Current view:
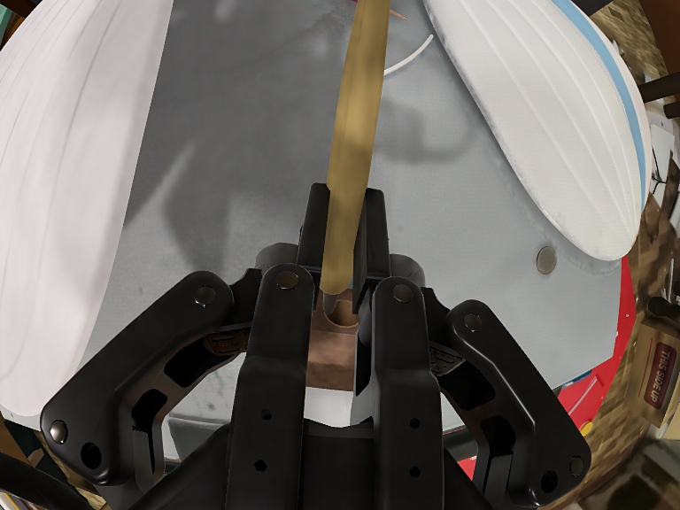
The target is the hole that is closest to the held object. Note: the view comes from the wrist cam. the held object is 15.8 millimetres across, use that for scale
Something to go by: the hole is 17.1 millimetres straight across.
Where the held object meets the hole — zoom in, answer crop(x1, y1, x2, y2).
crop(250, 220, 400, 370)
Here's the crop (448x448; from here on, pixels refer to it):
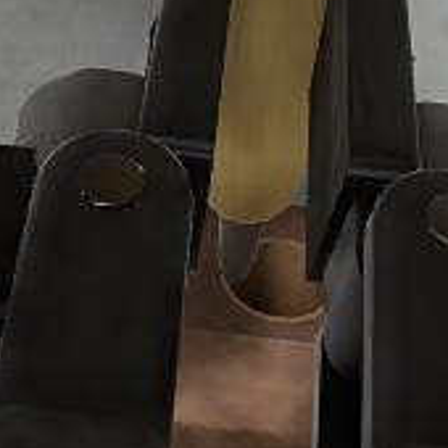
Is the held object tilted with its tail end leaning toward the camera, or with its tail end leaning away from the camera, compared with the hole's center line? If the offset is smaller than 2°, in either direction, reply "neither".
Toward
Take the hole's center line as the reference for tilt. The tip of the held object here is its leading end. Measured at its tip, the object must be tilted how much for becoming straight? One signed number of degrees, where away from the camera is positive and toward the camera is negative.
-5°
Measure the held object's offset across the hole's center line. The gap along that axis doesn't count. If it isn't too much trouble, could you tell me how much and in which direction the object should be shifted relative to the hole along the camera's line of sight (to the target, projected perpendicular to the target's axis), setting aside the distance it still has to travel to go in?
2.4 mm away from the camera
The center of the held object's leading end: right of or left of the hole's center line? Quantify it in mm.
Left, 7.4 mm
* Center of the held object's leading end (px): [233, 276]
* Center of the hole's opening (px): [280, 278]
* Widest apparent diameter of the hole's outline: 108 px
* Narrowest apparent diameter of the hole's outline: 74 px
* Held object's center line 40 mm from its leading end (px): [263, 70]
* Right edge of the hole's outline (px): [334, 286]
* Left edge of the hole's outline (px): [227, 269]
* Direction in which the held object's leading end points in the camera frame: [-0.12, 0.78, 0.62]
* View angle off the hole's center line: 46°
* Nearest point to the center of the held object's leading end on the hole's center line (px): [281, 273]
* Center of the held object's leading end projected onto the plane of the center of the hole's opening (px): [232, 281]
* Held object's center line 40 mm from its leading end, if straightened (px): [265, 55]
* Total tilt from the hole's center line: 5°
